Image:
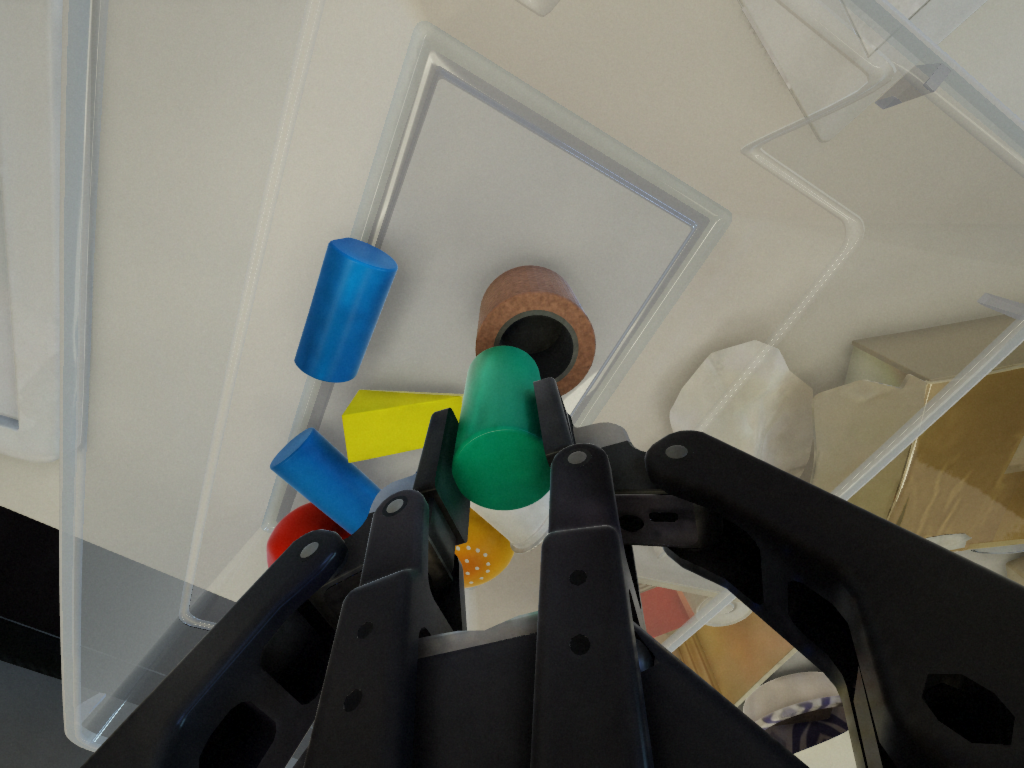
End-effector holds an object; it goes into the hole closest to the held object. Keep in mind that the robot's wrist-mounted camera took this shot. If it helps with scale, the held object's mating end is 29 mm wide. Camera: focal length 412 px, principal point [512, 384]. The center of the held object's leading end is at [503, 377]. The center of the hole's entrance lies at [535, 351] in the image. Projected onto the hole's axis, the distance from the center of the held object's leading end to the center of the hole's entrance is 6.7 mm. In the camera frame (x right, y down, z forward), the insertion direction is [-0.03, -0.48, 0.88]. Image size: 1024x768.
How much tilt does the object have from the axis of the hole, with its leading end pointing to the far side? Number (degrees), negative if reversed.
1
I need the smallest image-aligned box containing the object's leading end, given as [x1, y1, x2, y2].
[467, 344, 539, 408]
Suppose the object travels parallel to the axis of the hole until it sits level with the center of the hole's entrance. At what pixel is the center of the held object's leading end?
[503, 370]
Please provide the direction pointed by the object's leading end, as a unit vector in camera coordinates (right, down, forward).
[-0.02, -0.46, 0.89]
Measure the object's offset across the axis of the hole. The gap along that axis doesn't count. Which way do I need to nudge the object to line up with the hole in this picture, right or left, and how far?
Right, 14.1 mm
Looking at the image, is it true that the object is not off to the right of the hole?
Yes
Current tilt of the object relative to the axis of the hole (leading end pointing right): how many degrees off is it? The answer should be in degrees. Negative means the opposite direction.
0
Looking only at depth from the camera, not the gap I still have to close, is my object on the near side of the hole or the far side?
It's on the far side.
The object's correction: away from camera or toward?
Toward the camera.
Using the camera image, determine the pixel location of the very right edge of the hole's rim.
[573, 347]
